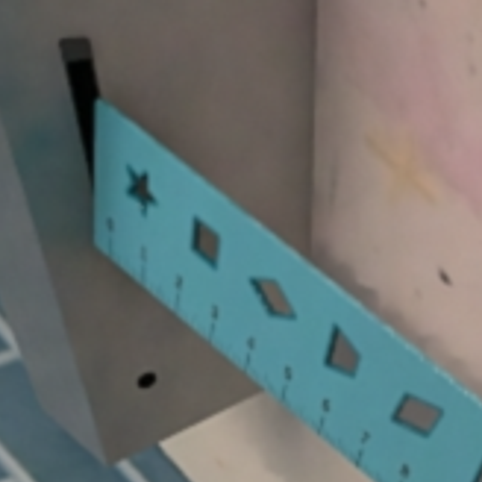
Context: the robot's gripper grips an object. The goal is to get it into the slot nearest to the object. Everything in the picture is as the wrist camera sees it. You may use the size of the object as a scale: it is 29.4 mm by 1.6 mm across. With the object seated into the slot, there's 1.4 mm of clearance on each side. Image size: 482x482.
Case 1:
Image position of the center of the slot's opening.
(97, 150)
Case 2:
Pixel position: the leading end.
(98, 175)
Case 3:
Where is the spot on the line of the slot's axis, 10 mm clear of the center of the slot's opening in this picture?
(132, 178)
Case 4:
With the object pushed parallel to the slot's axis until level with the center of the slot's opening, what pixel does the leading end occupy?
(93, 171)
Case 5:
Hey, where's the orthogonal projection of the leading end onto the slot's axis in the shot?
(102, 154)
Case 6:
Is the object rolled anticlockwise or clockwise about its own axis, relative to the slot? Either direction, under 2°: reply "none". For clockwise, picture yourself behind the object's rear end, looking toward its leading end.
clockwise
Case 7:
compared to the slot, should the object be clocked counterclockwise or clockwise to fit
counterclockwise
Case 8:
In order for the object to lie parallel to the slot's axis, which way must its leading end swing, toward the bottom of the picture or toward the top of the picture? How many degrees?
down, 0.8°
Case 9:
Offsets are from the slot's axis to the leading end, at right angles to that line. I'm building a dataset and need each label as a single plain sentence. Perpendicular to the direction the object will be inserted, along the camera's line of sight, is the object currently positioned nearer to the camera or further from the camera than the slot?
It is positioned further from the camera.
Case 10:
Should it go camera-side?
Yes.
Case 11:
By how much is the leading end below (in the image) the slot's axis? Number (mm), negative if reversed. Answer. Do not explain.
3.8
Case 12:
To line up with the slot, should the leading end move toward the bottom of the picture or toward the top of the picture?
up
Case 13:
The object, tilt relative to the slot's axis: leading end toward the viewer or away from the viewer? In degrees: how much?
toward, 1.1°
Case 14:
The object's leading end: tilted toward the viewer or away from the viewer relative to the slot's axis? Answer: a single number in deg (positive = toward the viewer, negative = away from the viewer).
1.1
